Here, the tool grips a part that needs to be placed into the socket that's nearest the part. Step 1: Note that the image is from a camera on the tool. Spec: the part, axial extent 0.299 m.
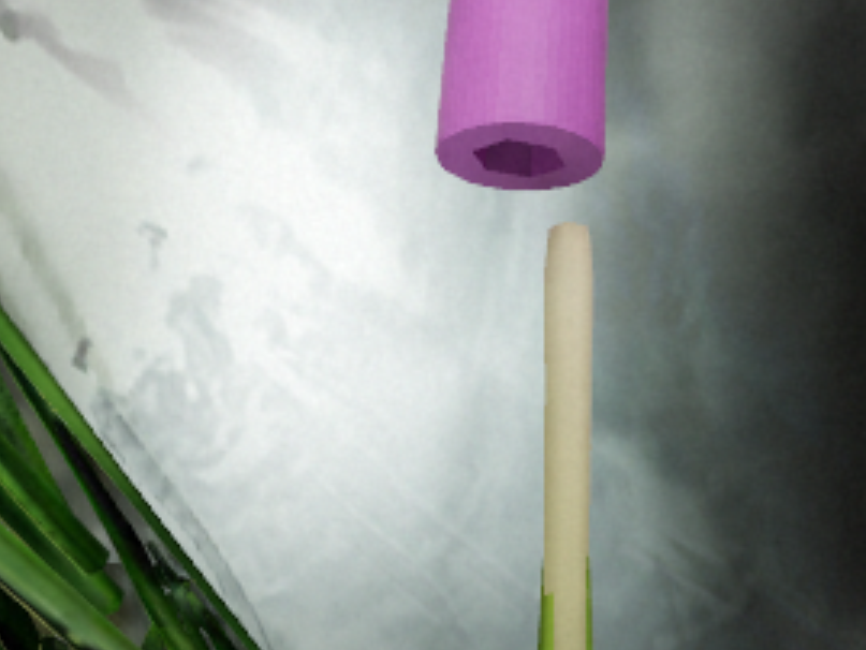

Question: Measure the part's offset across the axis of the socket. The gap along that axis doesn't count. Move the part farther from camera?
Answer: No
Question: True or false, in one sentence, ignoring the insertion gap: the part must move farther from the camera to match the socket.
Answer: False, it must not move farther from the camera.
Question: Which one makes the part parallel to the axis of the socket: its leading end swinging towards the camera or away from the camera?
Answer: Towards
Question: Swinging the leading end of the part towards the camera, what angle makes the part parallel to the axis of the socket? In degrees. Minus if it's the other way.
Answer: 8
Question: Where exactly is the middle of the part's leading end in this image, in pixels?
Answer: (569, 224)
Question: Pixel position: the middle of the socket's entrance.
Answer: (519, 159)
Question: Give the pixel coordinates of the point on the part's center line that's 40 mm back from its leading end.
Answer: (567, 508)
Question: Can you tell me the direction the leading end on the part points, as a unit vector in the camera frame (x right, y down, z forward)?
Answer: [0.00, -0.98, 0.22]
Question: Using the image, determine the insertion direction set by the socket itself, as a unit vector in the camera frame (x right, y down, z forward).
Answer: [0.02, -1.00, 0.08]
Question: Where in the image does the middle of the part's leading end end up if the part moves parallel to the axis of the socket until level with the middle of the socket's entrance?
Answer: (570, 189)
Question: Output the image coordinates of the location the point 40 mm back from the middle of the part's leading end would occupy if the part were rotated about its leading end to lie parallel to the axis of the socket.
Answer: (561, 514)
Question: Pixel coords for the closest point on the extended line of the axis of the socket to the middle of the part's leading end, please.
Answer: (517, 195)
